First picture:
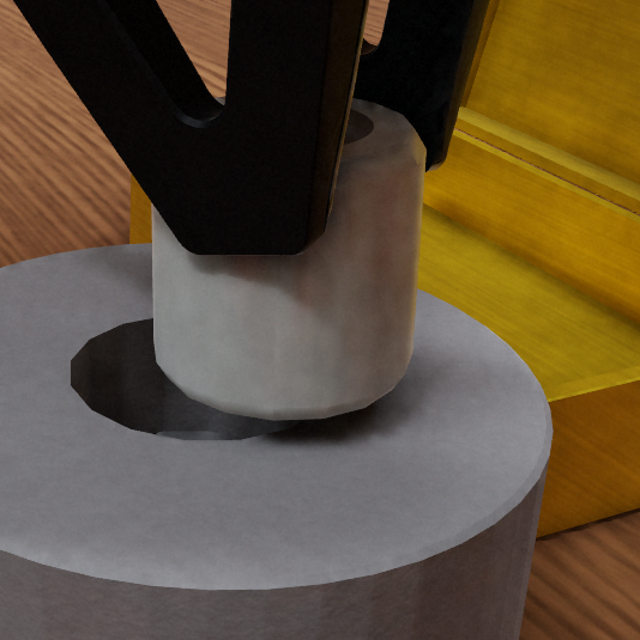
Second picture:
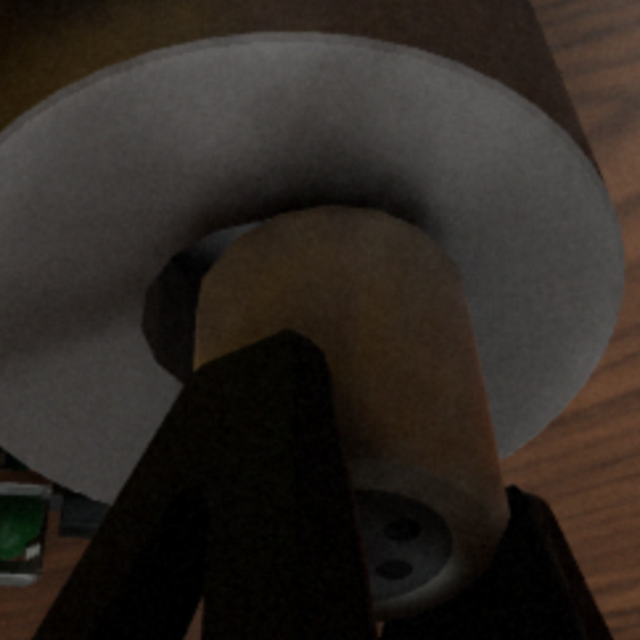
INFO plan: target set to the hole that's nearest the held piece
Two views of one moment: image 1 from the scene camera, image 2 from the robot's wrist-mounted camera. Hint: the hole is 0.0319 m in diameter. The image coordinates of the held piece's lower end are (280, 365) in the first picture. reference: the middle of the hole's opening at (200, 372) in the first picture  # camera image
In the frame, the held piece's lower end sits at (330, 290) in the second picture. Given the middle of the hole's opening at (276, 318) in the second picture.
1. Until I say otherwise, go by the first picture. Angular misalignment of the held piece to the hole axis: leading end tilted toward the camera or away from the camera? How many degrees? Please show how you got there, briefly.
If it were straight, the held piece would be seen about 62° from end-on
It's seen about 63° from end-on
Its back end leans 63 - 62 = 1° away from the camera, so its leading end points toward the camera
So: 1° toward

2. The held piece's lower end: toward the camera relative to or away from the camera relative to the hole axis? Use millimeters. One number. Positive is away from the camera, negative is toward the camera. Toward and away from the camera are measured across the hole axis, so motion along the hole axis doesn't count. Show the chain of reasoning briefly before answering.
The first picture: leading end at (280, 365), hole at (200, 372)
The second picture: leading end at (330, 290), hole at (276, 318)
Let g be the gap along the axis, d the offset away from the first picture's camera, and s the offset to the right in the first picture
s ≈ 9.7 mm
In the first picture it looks 1.3 mm out along the axis: 0.88 g + 0.48 d - 0.02 s = 1.3
In the second picture it looks 6.4 mm across the axis (right is positive): -0.95 d + 0.32 s = 6.4
Solving: g = 3.6 mm, d = -3.5 mm
So: -3.5

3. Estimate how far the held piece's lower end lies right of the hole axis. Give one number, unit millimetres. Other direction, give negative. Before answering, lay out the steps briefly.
Leading end at (280, 365), hole at (200, 372)
Gap along the axis ≈ 3.5 mm
Pushed straight in, it lands at (278, 390)
Its miss has a component of 79.8 px right
Scale that way ≈ 8.23 px/mm
Offset = 79.8 / 8.23 = 9.7 mm
So: 9.7

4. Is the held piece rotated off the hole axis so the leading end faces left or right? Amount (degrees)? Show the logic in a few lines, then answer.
Leading end at (280, 365)
10 mm back along its center line: (282, 288)
If it were straight, that would be at (286, 289)
The difference has a component of 3.4 px left
At about 8.64 px/mm, that's 3.4 / 8.64 = 0.4 mm
Its back end leans asin(0.4 / 10) = 2° that way, so its leading end points right
So: 2° right

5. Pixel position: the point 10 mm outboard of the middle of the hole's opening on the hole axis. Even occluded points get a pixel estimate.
(203, 299)

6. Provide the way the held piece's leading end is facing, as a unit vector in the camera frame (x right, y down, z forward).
[0.02, 0.92, 0.38]

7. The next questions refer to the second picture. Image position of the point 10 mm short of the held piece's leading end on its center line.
(336, 365)

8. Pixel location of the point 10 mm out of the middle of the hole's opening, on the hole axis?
(280, 389)

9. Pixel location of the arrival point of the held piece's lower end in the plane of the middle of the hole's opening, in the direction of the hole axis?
(327, 267)
